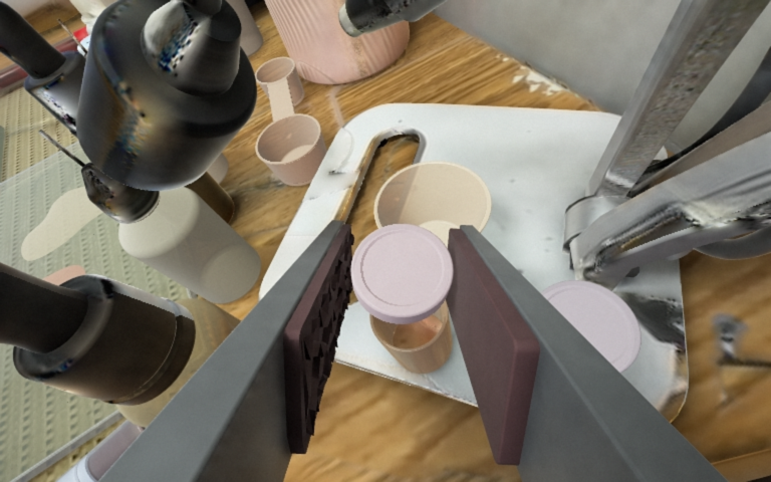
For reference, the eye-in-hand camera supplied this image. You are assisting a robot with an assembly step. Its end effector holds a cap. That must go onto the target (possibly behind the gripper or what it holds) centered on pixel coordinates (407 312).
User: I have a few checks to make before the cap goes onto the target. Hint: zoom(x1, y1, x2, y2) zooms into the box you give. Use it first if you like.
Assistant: zoom(310, 230, 500, 420)
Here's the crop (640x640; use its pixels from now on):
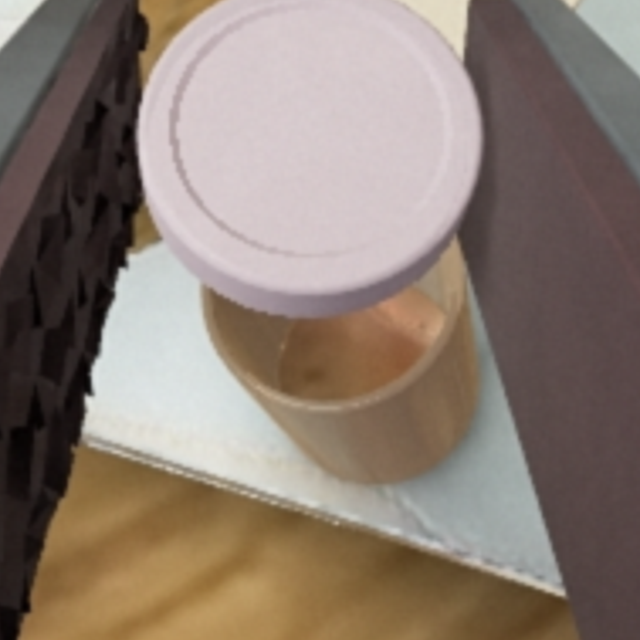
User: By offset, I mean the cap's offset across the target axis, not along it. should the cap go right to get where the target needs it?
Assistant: no
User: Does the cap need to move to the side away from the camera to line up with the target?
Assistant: No
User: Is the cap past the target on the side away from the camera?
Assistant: Yes
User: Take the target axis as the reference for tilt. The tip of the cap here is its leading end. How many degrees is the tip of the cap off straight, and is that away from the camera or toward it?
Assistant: 5.5°, away from the camera
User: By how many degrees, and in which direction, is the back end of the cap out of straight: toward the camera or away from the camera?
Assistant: 5.5°, toward the camera
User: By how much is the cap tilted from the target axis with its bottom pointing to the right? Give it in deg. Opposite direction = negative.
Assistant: -9.9
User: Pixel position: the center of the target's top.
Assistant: (329, 276)
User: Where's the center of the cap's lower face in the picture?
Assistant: (306, 156)
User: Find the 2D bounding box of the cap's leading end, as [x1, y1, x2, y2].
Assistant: [142, 14, 472, 318]
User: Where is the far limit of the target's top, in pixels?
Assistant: (284, 163)
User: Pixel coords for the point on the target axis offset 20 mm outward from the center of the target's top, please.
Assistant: (286, 175)
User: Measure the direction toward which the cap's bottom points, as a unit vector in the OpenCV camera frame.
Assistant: [0.00, 0.48, 0.88]
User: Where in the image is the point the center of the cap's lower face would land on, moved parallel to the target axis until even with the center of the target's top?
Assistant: (334, 228)
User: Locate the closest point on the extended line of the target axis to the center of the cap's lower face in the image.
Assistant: (300, 209)
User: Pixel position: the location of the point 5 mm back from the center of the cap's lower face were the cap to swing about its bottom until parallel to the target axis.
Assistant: (295, 125)
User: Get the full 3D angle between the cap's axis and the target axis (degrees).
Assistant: 11.3
